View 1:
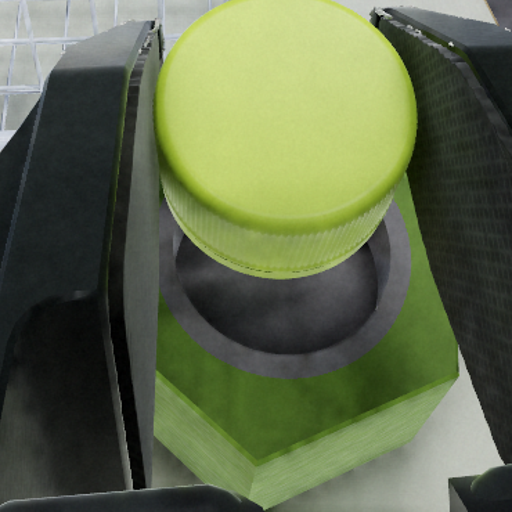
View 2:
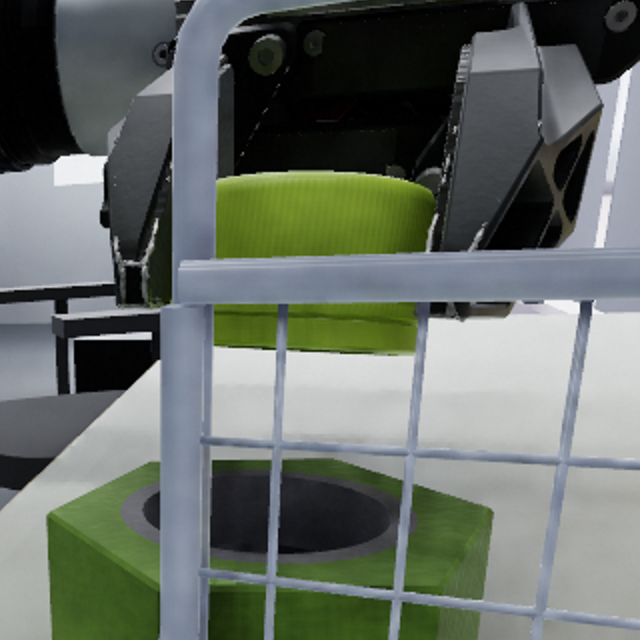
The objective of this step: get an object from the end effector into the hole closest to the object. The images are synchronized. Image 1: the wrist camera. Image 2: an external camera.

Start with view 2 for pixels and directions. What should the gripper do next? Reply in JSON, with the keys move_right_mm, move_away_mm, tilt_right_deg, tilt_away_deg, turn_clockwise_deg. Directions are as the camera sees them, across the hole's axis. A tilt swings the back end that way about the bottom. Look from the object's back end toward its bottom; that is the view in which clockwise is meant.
{"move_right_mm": -2.3, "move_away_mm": 1.2, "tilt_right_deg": -4, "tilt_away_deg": -9, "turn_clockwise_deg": 0}
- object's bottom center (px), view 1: (276, 159)
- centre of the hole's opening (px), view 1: (282, 241)
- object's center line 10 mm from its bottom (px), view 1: (281, 127)
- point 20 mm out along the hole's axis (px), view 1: (295, 169)
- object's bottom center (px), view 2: (288, 349)
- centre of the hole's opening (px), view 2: (262, 509)
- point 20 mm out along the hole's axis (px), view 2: (268, 358)
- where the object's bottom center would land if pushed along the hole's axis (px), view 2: (280, 513)
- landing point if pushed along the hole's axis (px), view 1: (264, 236)
